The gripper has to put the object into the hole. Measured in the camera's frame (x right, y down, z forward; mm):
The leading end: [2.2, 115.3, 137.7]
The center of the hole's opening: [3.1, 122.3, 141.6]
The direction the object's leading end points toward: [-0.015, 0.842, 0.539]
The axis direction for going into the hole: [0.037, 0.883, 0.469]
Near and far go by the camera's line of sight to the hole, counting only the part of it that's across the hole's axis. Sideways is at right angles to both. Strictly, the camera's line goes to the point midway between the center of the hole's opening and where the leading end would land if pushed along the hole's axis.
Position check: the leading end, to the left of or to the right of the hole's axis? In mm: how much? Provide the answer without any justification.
0.6 mm left
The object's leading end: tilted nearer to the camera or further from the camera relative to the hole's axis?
further
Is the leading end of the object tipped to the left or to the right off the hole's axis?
left
